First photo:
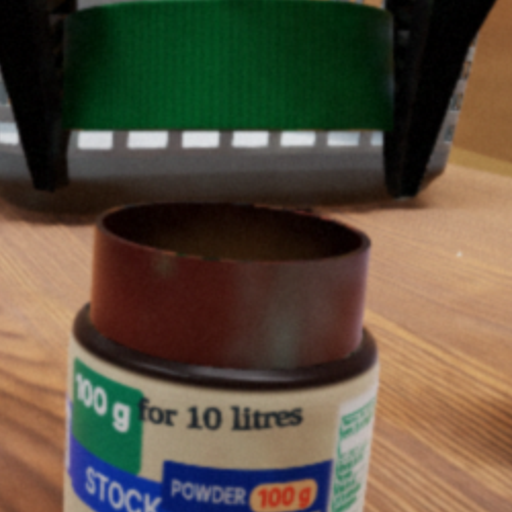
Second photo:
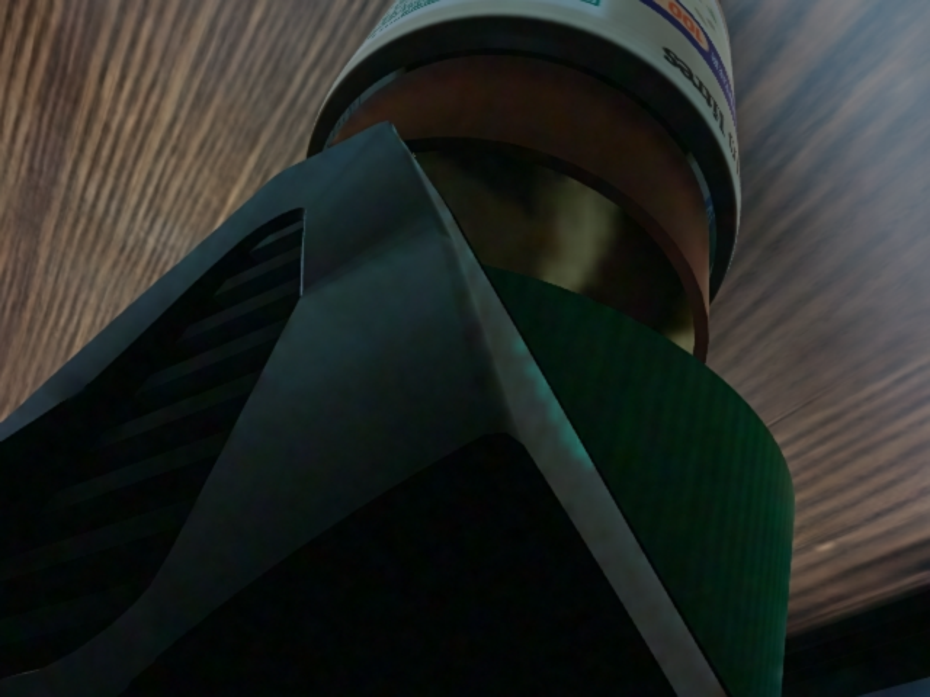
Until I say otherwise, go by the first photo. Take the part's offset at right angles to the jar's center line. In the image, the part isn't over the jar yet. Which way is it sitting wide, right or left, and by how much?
Left, 2.7 mm
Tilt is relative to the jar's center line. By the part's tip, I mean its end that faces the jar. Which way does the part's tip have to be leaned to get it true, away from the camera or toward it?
Away
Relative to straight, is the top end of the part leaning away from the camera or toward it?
It leans 7 degrees away from the camera.
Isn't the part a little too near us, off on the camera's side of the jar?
Yes
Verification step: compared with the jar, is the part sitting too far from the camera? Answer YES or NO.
NO
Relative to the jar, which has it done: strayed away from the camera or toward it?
toward
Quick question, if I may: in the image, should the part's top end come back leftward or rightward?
It should come back 4° rightward.
